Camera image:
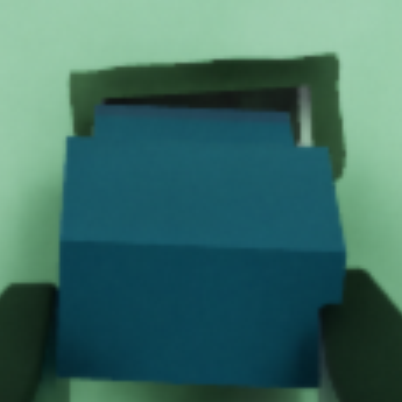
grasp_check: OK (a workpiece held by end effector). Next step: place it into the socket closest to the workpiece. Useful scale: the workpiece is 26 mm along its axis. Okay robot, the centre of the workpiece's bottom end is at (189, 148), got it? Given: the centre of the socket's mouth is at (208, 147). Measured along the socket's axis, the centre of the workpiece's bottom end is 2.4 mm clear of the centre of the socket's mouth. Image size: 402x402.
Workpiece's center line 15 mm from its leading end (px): (193, 236)
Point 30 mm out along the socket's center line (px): (226, 201)
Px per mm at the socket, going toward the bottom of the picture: 11.2
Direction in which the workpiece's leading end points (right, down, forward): [0.04, -0.50, 0.87]
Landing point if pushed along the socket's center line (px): (188, 145)
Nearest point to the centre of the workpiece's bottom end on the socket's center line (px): (209, 151)
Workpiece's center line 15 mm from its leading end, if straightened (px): (195, 172)
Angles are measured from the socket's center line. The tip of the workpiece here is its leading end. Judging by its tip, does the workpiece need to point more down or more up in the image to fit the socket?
down
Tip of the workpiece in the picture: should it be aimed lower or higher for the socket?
lower
